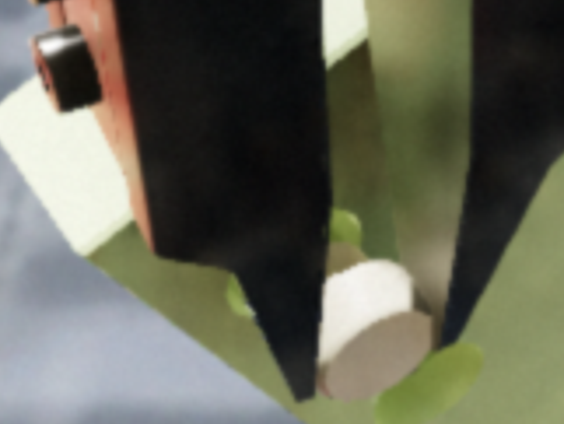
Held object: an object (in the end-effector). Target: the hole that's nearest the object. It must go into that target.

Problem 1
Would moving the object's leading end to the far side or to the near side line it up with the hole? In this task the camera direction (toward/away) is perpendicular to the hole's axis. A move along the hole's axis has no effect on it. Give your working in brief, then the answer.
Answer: Leading end at (321,275), hole at (295,264)
Gap along the axis ≈ 4.6 mm
Pushed straight in, it lands at (293,239)
Its miss has a component of 21.8 px to the near side
Scale that way ≈ 6.26 px/mm
Offset = 21.8 / 6.26 = 3.5 mm
Answer: far side
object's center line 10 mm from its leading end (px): (381,356)
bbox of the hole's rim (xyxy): [226, 208, 361, 318]
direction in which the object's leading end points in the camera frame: [-0.60, -0.69, 0.40]
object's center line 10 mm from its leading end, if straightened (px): (382,357)
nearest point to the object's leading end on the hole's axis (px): (322,300)
